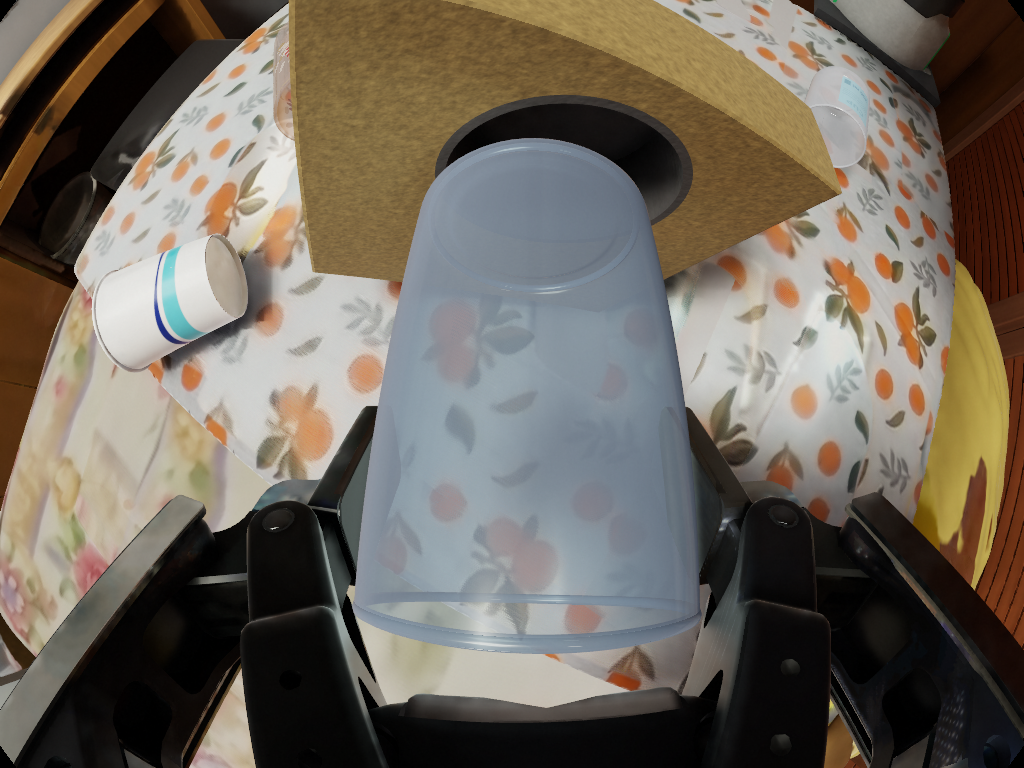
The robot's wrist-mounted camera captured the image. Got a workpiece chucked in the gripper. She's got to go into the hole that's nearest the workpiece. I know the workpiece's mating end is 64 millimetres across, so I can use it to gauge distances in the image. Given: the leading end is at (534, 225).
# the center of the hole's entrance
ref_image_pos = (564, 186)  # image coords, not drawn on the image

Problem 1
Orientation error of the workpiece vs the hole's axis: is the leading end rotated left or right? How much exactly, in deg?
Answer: Left, 1 degree

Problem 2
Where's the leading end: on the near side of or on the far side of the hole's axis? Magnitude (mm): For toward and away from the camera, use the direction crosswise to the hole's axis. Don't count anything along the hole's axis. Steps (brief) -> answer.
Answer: Leading end at (534, 225), hole at (564, 186)
Gap along the axis ≈ 12.0 mm
Pushed straight in, it lands at (534, 190)
Its miss has a component of 4.7 px to the far side
Scale that way ≈ 1.91 px/mm
Offset = 4.7 / 1.91 = 2.5 mm
Answer: Far side, 2.5 mm

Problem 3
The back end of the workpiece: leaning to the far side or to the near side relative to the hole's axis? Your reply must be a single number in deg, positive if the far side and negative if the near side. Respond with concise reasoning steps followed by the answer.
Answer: If it were straight, the workpiece would be seen about 60° from end-on
It's seen about 46° from end-on
Its back end leans 60 - 46 = 14° to the near side, so its leading end points to the far side
Answer: -14
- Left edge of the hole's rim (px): (447, 189)
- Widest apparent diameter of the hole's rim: 238 px
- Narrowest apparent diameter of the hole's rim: 136 px
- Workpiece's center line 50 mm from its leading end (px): (532, 392)
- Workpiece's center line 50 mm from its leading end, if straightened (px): (530, 405)
